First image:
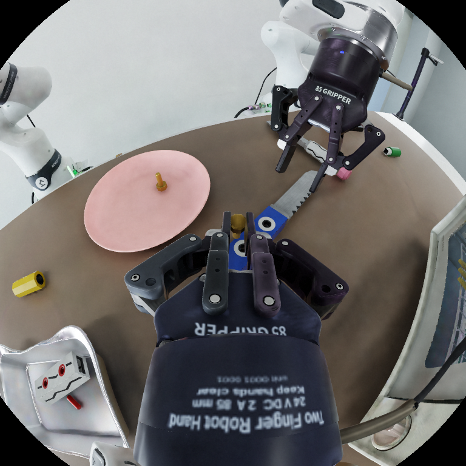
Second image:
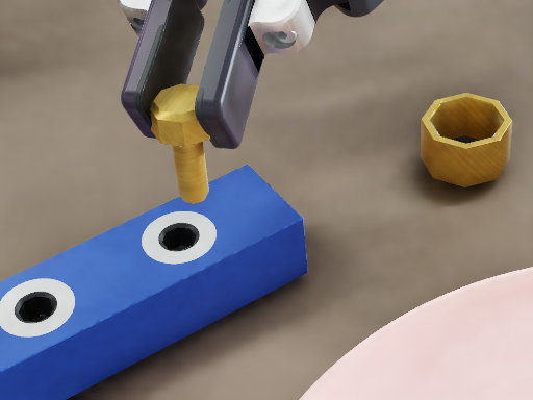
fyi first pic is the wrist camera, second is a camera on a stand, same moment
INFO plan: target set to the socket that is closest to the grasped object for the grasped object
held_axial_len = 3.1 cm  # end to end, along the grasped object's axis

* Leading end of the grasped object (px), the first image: (236, 236)
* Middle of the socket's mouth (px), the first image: (243, 248)
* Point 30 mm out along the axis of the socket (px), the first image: (245, 233)
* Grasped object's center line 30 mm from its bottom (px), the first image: (237, 221)
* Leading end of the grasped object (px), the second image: (194, 197)
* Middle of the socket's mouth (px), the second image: (179, 237)
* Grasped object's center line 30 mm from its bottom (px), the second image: (181, 101)
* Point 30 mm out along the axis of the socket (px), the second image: (163, 154)
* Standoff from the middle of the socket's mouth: 19.4 mm
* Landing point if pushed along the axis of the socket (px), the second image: (203, 249)
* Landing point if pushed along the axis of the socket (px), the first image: (235, 245)
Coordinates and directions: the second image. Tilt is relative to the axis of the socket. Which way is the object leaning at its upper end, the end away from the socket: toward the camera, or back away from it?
Back away from it
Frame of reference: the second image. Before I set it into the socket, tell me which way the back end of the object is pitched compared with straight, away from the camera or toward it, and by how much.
Away from the camera by 5°
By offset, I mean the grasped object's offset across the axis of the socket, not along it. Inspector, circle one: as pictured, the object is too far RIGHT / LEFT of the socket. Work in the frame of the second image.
Right
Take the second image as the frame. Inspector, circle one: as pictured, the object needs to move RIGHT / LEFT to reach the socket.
Left
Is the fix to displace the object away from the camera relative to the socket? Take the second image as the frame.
Yes
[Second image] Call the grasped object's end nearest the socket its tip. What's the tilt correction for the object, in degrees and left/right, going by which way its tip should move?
2° right
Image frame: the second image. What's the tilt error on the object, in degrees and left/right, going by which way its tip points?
2° left
